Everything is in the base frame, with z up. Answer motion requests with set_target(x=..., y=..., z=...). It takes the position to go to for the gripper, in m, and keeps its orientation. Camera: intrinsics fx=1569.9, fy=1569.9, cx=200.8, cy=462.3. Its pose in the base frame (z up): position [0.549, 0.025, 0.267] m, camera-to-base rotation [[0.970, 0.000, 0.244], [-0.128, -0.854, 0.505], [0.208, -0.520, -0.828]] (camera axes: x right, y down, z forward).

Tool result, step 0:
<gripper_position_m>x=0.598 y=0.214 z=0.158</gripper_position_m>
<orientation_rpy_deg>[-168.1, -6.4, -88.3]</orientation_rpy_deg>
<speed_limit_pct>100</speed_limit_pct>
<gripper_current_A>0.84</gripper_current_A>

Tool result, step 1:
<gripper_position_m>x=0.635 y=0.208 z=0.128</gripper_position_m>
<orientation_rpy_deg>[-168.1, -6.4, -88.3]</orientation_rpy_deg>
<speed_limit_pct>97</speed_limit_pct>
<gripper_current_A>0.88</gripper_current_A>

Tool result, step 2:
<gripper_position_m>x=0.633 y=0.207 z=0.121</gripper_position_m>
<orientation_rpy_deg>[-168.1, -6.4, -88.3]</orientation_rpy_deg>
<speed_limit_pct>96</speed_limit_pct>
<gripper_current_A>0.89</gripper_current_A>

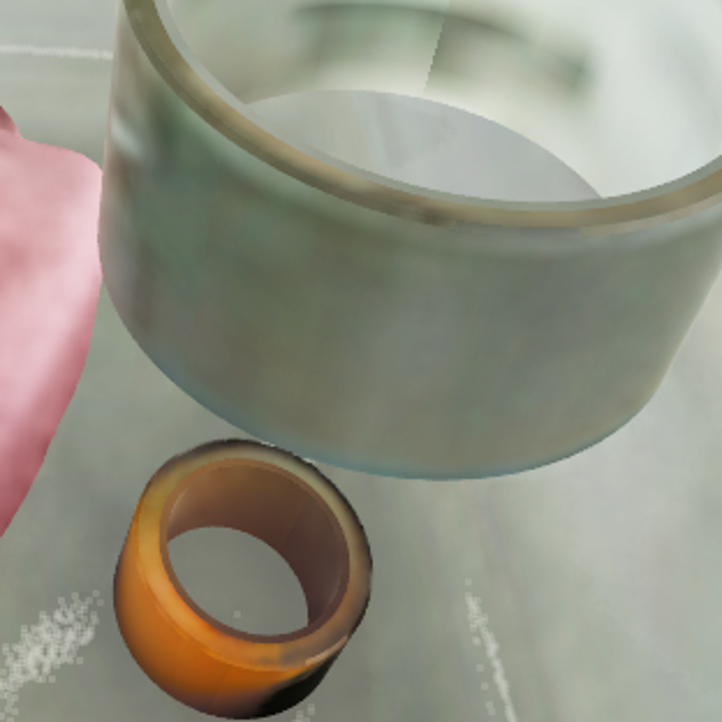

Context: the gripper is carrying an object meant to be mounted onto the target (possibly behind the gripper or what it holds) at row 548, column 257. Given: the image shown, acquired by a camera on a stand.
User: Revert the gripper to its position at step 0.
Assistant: set_target(x=0.598, y=0.214, z=0.158)

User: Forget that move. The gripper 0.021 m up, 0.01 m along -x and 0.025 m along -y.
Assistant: set_target(x=0.623, y=0.182, z=0.142)
